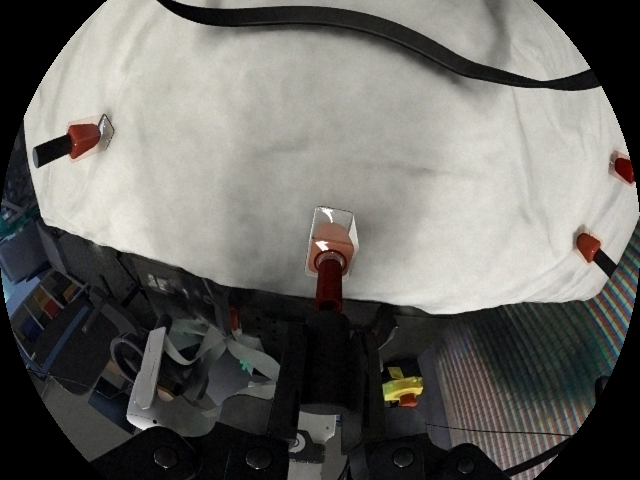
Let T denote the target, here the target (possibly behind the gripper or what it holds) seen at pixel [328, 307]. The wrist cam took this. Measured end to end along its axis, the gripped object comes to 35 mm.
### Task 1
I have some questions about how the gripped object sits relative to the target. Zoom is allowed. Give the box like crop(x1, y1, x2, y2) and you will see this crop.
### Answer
crop(220, 250, 450, 480)
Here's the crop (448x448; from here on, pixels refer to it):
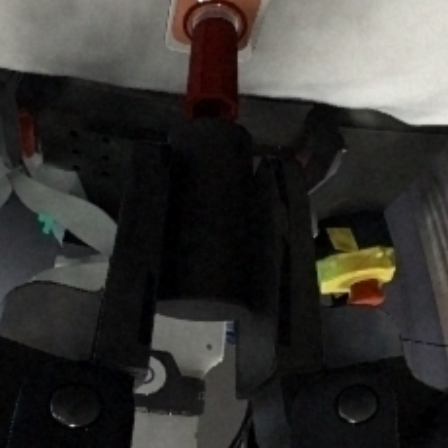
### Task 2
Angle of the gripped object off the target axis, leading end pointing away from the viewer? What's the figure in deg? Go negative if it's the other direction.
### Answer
-1
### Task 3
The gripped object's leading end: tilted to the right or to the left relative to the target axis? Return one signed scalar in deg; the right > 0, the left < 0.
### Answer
+1
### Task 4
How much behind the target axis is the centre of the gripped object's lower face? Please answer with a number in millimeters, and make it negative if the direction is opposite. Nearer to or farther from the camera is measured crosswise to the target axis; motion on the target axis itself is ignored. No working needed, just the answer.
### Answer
-4
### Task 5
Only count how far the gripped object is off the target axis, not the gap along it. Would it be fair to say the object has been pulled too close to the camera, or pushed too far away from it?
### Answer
pulled
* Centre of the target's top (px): (211, 111)
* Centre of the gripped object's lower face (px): (210, 142)
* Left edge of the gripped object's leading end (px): (168, 139)
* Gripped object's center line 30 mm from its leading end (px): (200, 286)
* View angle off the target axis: 49 degrees
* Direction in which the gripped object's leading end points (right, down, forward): [0.07, -0.54, 0.84]
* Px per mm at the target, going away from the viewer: 2.9
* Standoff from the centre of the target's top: 12 mm
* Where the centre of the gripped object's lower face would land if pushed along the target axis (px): (212, 98)
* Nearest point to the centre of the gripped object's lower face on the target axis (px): (210, 154)
